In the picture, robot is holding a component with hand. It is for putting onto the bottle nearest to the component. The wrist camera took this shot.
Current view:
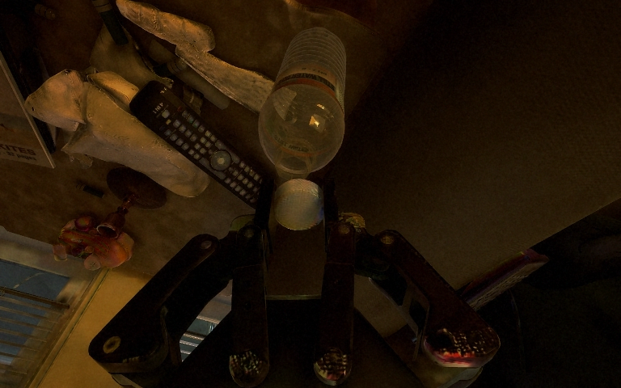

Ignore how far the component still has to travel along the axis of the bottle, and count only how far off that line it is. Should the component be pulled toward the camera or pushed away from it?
pushed

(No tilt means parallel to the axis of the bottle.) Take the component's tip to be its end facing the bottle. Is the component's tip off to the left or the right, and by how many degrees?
The left, 4.8°

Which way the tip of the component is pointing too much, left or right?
It points too much to the left.

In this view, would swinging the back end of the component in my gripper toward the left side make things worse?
No

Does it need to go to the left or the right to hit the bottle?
left

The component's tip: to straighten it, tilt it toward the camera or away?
Toward, by 9.4°.

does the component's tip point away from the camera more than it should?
yes
